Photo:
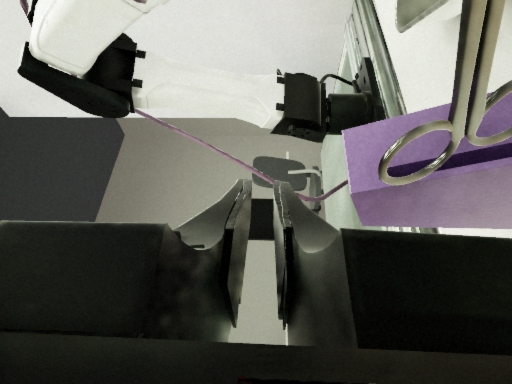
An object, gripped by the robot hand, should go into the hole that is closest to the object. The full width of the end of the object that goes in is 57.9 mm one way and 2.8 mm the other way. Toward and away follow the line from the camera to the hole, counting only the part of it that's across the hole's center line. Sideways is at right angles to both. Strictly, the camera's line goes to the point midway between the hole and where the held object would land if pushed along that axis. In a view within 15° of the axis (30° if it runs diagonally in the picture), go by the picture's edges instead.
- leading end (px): (459, 158)
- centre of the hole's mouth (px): (460, 159)
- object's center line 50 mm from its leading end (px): (476, 48)
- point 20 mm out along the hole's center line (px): (465, 126)
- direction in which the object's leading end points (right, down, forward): [0.42, 0.44, 0.79]
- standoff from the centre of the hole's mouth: 9 mm
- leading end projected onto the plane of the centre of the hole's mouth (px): (457, 171)

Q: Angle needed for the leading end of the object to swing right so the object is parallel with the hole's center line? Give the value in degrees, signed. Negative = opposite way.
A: 1

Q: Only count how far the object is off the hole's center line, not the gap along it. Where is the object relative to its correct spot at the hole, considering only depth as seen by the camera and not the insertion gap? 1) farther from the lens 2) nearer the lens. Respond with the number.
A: 2

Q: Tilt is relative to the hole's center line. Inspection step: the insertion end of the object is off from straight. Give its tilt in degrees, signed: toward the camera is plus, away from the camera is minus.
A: -3°

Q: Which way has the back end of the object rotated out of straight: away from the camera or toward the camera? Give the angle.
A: Toward the camera, 3°

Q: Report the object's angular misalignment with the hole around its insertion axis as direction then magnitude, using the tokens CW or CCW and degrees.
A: CCW 18

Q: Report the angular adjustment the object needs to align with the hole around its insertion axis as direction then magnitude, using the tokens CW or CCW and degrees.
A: CW 18
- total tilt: 3°
